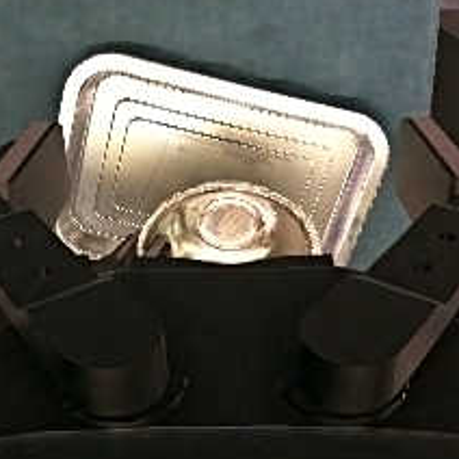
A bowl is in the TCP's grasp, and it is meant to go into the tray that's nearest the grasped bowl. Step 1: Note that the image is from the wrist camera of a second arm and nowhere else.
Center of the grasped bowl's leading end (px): [230, 223]
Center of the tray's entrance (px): [210, 196]
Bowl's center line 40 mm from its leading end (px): [228, 256]
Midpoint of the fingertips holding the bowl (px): [151, 247]
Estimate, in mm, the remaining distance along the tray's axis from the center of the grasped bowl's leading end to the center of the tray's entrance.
Can't tell exactly from this far: roughly 0 to 19 mm. A closer look would settle it.
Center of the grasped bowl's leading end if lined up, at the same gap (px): [210, 198]
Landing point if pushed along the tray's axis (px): [229, 221]
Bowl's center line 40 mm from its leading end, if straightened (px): [231, 252]
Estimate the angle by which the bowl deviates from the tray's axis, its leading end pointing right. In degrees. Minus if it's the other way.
3
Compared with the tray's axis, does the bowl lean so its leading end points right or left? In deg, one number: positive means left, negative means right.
-3
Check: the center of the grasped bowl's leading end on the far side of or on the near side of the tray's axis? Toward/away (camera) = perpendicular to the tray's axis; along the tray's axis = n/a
Far side
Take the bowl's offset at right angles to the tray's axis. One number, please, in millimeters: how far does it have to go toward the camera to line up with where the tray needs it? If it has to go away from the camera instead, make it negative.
+23 mm
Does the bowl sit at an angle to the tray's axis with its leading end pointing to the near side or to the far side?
Near side
